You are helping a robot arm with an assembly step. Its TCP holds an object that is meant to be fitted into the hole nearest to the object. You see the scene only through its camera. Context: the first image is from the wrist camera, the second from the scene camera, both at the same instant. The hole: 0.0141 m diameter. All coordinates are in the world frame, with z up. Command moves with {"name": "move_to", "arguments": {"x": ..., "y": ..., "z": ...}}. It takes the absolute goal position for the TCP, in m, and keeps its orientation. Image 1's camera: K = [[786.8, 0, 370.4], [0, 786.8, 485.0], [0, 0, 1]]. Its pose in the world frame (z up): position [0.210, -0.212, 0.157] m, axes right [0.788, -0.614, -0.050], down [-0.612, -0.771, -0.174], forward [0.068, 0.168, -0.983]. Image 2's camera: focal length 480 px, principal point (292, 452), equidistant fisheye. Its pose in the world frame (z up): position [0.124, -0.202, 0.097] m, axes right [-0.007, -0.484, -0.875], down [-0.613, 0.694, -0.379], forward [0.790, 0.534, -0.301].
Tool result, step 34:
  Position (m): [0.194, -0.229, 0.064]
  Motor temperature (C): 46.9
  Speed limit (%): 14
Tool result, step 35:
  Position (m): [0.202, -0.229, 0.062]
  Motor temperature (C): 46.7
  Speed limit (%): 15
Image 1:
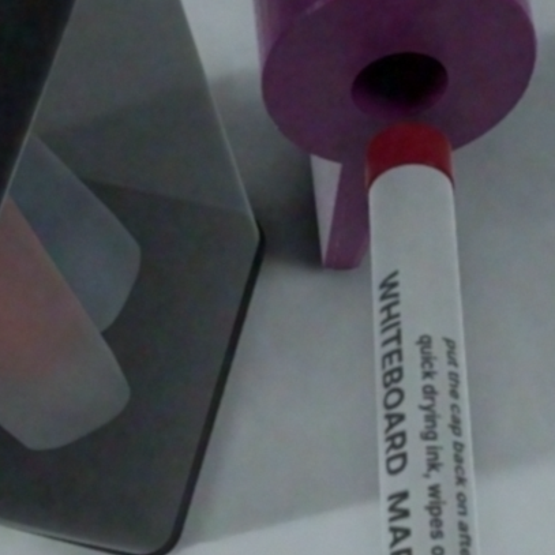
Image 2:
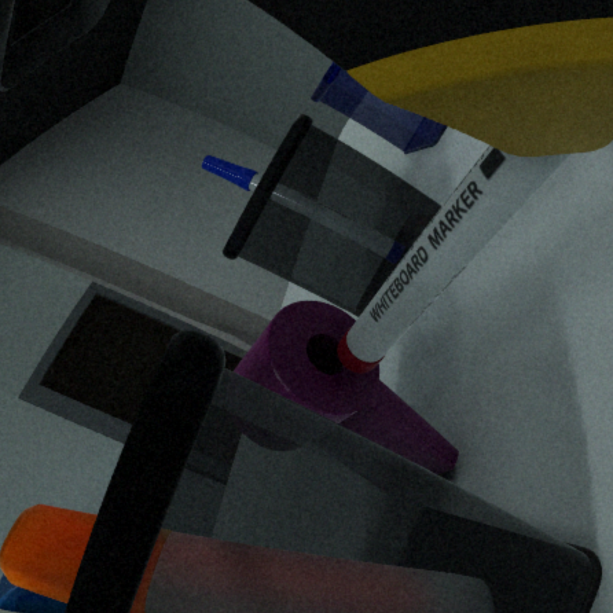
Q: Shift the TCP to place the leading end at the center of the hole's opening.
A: {"name": "move_to", "arguments": {"x": 0.205, "y": -0.224, "z": 0.069}}
